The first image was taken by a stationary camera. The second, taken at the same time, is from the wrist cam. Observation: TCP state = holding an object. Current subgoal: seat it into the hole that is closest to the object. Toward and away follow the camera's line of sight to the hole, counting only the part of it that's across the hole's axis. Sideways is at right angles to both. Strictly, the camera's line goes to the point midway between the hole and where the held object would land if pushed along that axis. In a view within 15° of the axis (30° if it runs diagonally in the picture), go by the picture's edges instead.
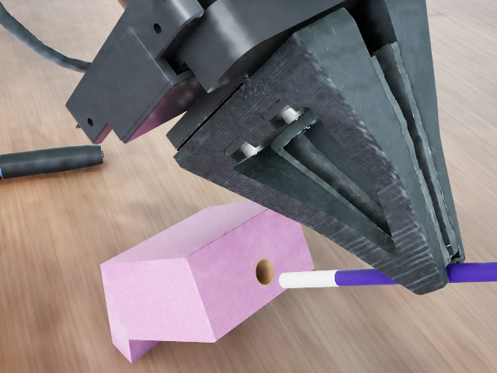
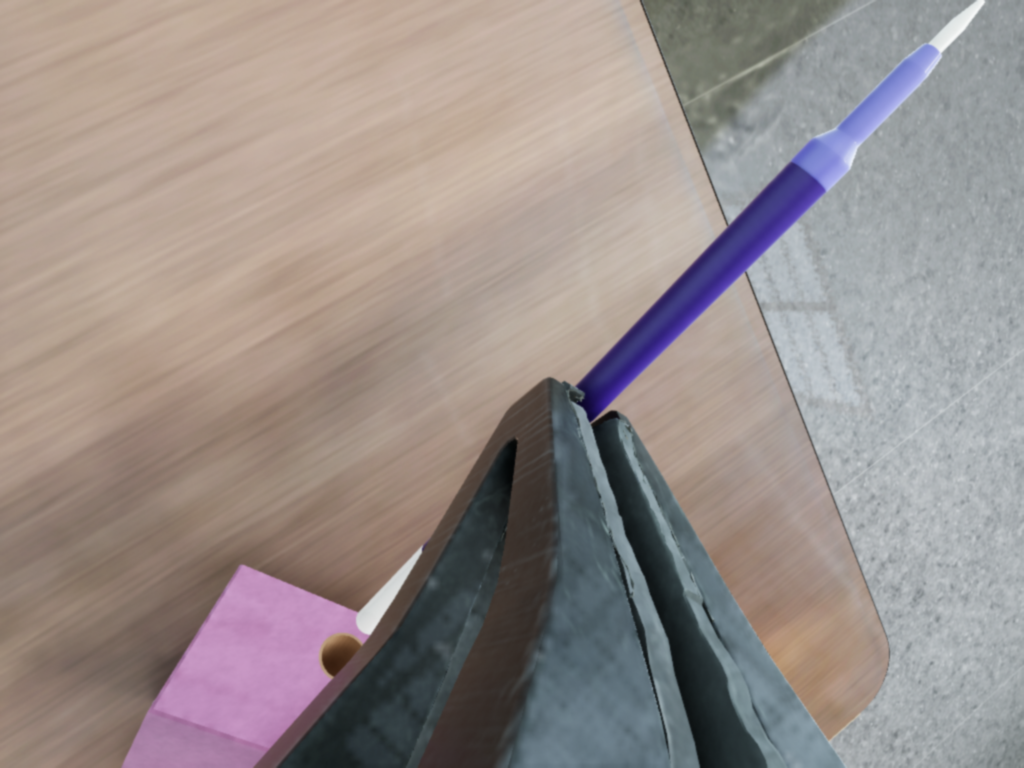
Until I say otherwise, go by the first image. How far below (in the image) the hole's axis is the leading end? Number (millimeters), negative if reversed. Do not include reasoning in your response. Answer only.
3
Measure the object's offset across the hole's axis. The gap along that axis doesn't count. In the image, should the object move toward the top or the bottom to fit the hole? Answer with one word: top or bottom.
top
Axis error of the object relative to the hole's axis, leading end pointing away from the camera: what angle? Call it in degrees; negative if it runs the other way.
5
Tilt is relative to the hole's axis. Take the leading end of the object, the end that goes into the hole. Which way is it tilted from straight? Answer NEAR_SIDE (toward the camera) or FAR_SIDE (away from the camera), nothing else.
FAR_SIDE
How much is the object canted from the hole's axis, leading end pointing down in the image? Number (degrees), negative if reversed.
0
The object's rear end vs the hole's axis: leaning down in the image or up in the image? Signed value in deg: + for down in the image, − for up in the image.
0
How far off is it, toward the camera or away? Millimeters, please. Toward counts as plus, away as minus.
-1 mm
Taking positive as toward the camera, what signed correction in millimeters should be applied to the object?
+1 mm
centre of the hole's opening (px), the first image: [264, 272]
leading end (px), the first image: [284, 280]
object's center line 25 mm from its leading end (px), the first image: [337, 278]
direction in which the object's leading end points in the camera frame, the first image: [-0.65, 0.12, 0.75]
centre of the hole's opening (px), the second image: [343, 656]
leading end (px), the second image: [368, 621]
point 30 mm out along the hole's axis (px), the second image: [406, 573]
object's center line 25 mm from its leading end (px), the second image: [431, 557]
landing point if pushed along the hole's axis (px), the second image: [351, 643]
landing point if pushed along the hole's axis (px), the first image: [266, 281]
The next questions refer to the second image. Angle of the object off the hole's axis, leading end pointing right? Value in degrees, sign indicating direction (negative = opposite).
-5
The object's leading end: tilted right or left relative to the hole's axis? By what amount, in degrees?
5° left
